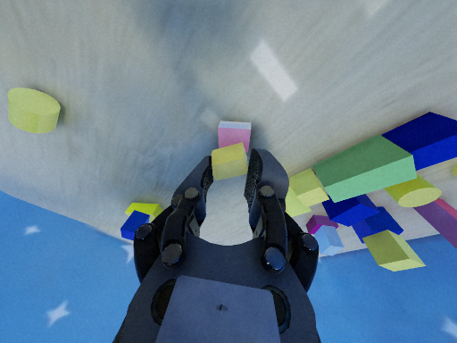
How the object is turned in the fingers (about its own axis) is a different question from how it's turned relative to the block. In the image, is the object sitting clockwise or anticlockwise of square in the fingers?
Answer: anticlockwise
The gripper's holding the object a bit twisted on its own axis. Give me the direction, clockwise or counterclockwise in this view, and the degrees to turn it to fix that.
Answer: Clockwise, 19°
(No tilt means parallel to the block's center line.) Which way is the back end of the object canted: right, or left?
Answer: It's canted right.
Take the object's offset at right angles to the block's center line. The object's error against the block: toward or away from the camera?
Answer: Away
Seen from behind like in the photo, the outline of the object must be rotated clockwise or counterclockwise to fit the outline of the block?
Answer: clockwise
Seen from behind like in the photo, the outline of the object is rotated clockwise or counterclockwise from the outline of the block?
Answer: counterclockwise
